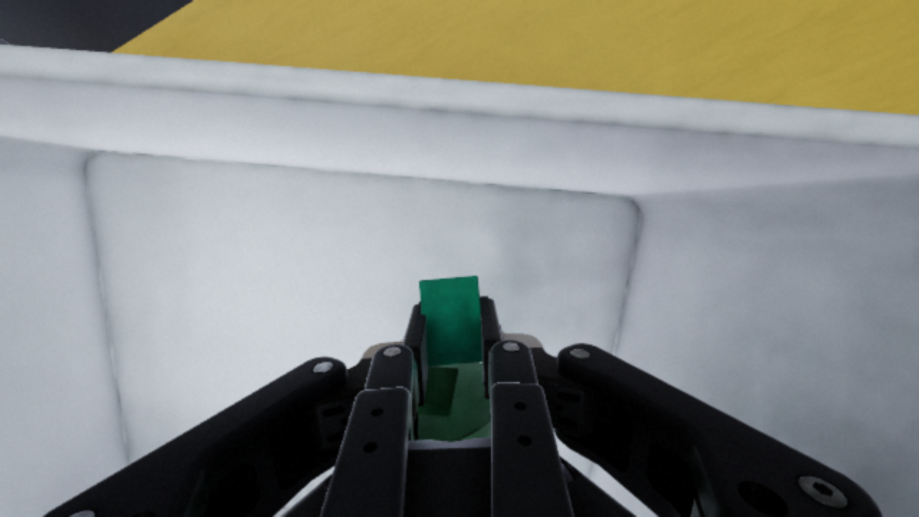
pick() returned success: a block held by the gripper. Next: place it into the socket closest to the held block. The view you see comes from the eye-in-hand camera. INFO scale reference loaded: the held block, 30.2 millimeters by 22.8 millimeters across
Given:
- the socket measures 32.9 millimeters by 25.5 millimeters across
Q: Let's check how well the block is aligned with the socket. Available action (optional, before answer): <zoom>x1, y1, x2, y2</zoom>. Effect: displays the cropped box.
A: <zoom>320, 250, 550, 480</zoom>
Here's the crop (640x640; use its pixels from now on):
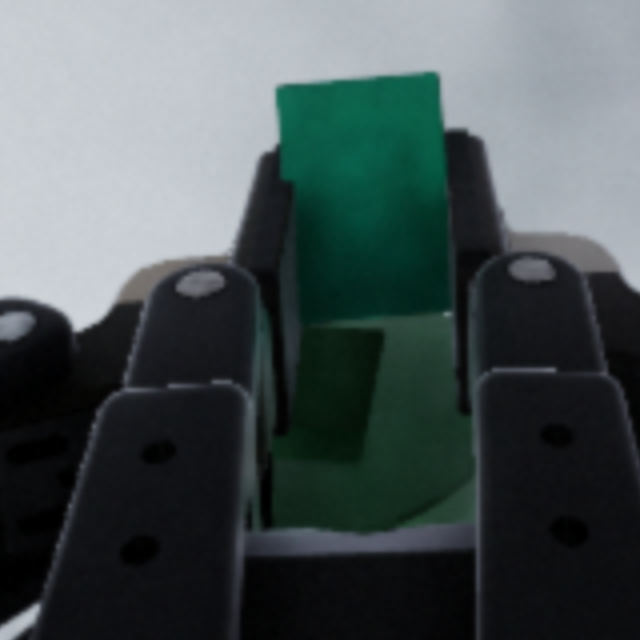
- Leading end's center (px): (379, 295)
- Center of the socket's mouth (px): (288, 384)
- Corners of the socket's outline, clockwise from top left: (233, 321), (386, 329), (360, 464), (168, 451)
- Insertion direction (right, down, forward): [0.00, 0.98, 0.21]
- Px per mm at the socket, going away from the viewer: 4.0
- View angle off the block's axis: 78°
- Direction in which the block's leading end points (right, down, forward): [0.09, 0.99, -0.07]
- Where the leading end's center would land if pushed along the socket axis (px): (379, 361)
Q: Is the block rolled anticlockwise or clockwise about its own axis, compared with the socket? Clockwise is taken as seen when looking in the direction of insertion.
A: Anticlockwise
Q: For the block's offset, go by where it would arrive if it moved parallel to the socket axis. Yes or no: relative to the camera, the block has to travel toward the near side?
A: Yes
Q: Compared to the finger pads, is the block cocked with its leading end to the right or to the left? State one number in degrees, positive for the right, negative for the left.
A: 3
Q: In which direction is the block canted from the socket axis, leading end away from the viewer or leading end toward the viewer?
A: Toward
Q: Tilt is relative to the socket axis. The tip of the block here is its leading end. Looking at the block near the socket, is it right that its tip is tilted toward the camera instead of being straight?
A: Yes
